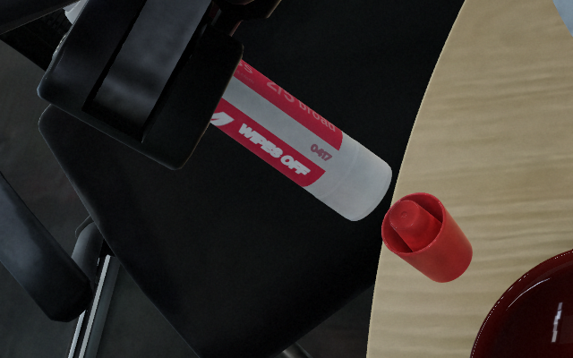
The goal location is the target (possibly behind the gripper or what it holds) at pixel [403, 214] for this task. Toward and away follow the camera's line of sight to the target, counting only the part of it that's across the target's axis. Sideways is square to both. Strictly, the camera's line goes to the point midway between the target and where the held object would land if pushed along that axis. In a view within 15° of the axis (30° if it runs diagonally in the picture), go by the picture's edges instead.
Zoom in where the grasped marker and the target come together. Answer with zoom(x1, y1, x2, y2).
zoom(270, 100, 440, 270)
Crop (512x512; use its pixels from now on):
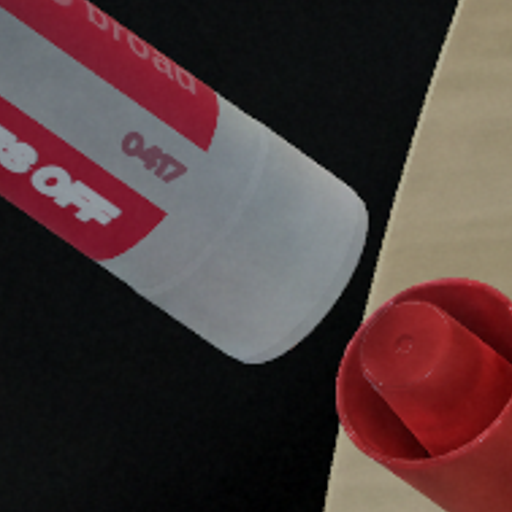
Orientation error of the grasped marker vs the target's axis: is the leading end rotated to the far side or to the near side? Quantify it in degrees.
24.9° to the near side
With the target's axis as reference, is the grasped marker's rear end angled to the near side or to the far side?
Far side
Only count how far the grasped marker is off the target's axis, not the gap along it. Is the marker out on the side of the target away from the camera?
Yes
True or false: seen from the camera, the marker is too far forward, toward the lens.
False
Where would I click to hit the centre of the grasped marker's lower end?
(300, 279)
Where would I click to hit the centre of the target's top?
(402, 344)
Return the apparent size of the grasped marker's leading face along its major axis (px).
206
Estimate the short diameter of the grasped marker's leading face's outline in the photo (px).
86
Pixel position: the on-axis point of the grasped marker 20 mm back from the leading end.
(127, 157)
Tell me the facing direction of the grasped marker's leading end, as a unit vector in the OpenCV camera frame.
[0.77, 0.53, 0.36]
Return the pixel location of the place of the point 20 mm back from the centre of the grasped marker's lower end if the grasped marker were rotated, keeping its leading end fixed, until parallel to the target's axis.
(187, 174)
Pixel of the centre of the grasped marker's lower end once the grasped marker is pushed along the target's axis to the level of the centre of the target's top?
(333, 310)
